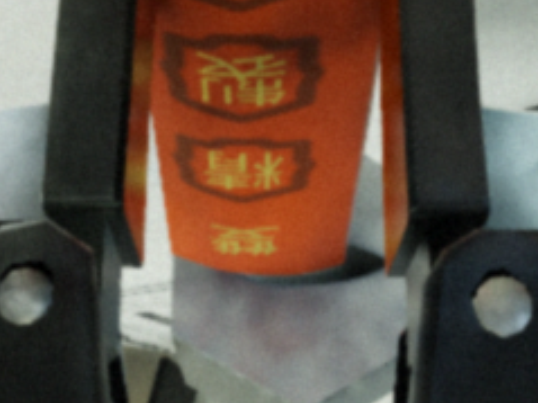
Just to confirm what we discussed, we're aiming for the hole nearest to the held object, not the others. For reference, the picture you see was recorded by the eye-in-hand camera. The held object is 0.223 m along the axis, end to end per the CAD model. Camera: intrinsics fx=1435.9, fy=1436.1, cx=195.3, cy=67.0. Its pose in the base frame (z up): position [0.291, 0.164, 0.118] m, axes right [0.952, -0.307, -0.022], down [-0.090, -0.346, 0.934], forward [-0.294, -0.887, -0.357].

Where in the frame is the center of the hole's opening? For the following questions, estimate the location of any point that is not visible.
(301, 260)
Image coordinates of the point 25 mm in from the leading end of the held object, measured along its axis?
(258, 201)
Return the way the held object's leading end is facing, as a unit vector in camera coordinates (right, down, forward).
[0.03, 0.45, 0.89]
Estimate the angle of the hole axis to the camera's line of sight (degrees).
13
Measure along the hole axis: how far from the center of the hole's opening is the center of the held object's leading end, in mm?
Unclear from nearly end-on: probably 0 to 17 mm. A side view would settle it.
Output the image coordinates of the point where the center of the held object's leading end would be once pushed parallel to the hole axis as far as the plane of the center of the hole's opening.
(257, 263)
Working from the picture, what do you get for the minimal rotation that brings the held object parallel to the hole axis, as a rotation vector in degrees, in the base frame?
[6, -2, 0]
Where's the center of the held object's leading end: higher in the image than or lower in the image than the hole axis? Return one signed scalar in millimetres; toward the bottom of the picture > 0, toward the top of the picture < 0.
0
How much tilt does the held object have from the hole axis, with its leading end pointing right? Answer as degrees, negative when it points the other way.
-1
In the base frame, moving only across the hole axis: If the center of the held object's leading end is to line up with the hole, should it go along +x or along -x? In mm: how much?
7 mm +x
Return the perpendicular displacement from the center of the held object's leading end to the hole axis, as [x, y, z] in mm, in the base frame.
[6.7, -1.9, -0.6]
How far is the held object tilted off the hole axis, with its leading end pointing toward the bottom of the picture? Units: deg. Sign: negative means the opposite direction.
+6
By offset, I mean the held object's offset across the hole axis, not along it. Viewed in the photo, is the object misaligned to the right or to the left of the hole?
Left
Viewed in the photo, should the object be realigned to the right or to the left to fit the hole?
Right
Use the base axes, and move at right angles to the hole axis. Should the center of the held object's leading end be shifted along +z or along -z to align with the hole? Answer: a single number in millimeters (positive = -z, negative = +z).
+1
